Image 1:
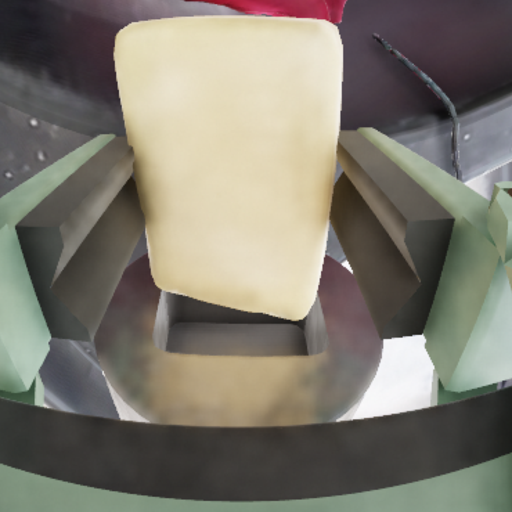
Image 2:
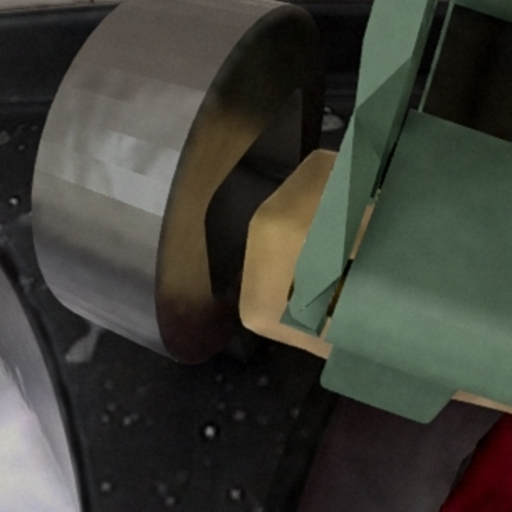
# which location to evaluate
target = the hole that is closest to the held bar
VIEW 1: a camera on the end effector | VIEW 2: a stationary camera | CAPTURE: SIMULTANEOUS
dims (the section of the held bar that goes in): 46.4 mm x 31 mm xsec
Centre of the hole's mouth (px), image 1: (240, 312)
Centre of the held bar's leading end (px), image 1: (241, 278)
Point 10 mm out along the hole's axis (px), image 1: (242, 286)
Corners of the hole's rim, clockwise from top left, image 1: (165, 272), (313, 275), (332, 354), (148, 351)
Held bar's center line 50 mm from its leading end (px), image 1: (238, 113)
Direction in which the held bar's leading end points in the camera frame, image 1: [0.04, 0.89, 0.45]
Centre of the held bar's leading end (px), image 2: (275, 227)
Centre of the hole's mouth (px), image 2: (260, 190)
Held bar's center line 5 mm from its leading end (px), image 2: (295, 233)
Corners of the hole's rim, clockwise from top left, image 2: (303, 78), (299, 179), (213, 311), (202, 207)
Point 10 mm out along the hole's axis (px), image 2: (301, 204)
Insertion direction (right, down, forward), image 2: [-0.89, -0.28, 0.35]
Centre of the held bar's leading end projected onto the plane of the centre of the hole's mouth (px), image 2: (260, 222)
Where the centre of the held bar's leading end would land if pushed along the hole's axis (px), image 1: (240, 288)
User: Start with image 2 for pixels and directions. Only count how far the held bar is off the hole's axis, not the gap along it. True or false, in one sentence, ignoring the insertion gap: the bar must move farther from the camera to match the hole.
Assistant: False, it must not move farther from the camera.
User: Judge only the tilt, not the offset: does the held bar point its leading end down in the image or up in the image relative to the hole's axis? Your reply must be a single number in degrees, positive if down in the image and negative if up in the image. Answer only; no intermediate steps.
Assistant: 2
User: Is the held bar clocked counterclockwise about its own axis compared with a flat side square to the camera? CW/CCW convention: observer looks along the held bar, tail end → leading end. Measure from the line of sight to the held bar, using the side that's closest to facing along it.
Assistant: Yes
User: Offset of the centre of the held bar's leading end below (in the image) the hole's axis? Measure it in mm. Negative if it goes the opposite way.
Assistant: 6.8
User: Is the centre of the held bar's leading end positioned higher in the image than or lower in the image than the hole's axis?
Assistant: Lower
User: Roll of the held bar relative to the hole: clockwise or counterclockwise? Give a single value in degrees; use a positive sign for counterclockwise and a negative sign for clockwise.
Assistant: -19
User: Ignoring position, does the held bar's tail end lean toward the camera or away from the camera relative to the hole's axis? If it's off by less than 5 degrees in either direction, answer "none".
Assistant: none
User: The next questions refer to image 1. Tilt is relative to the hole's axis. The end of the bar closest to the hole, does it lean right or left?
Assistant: It leans right.
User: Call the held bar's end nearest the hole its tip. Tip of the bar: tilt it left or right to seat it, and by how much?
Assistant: Left by 3°
